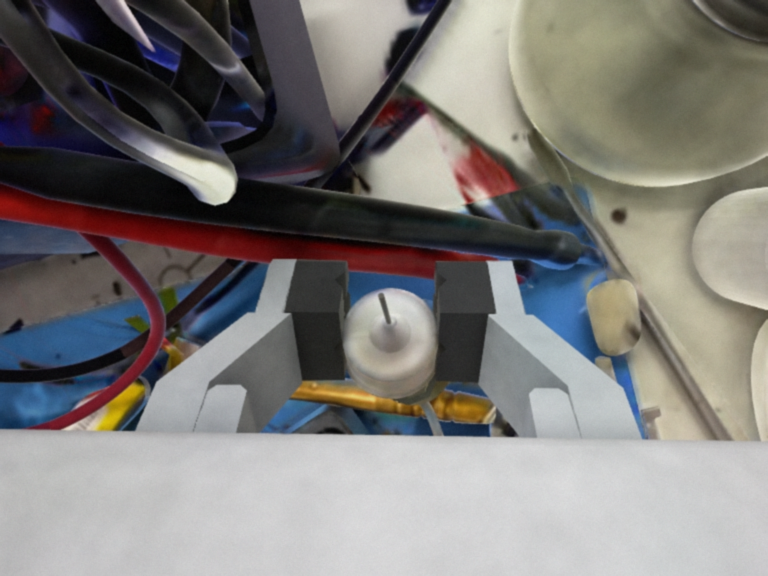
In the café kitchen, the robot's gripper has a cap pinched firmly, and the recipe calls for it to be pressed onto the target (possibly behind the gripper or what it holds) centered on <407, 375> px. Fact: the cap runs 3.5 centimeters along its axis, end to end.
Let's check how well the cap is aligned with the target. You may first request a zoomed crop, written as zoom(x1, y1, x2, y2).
zoom(200, 140, 580, 520)
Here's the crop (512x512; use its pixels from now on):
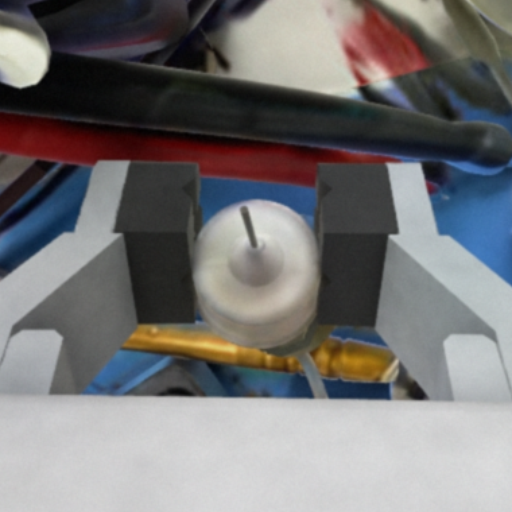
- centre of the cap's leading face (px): (258, 282)
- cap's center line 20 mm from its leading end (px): (254, 243)
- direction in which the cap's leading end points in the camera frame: [0.03, 0.35, 0.94]
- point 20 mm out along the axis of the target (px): (267, 352)
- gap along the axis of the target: 14.0 mm
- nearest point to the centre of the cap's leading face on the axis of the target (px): (271, 340)
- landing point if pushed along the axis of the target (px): (267, 265)

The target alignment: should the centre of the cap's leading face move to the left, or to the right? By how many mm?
2.0 mm right

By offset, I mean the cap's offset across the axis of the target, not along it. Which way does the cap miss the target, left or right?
left

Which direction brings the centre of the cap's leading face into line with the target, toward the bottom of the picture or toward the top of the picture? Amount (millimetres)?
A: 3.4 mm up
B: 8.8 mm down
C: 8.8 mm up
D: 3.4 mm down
B

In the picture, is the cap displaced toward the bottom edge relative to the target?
No

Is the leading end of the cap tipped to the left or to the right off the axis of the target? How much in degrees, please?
5° left

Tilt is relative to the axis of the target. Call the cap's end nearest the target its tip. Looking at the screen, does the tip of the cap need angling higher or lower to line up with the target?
Higher

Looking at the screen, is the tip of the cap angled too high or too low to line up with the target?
Too low
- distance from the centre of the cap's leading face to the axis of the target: 9.0 mm
